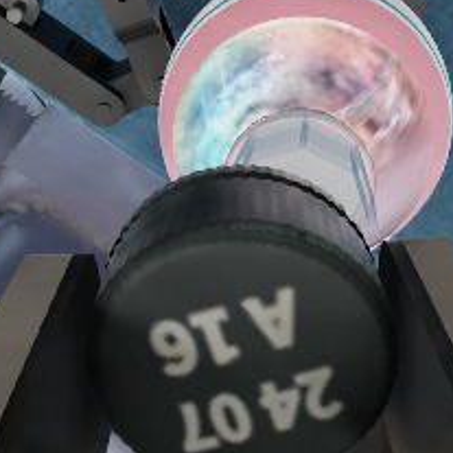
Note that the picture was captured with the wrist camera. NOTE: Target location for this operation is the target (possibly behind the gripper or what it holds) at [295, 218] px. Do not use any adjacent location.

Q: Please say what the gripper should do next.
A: Tilt the held cap's rear end 6° to the left and 4° further from the camera, pivoting on its leading end. Shift the held cap 5.4 mm to the right and 3.8 mm further from the camera. Then slide it straight on.
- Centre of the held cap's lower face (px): (240, 292)
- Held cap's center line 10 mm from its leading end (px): (241, 332)
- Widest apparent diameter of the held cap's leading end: 269 px
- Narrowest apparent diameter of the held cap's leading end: 241 px
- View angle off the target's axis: 23°
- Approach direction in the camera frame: [0.10, -0.16, 0.98]
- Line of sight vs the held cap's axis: 25°
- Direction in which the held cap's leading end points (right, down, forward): [-0.02, -0.10, 0.99]
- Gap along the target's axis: 34.2 mm
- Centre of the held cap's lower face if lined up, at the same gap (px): (282, 328)
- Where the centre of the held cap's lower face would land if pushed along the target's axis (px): (264, 190)
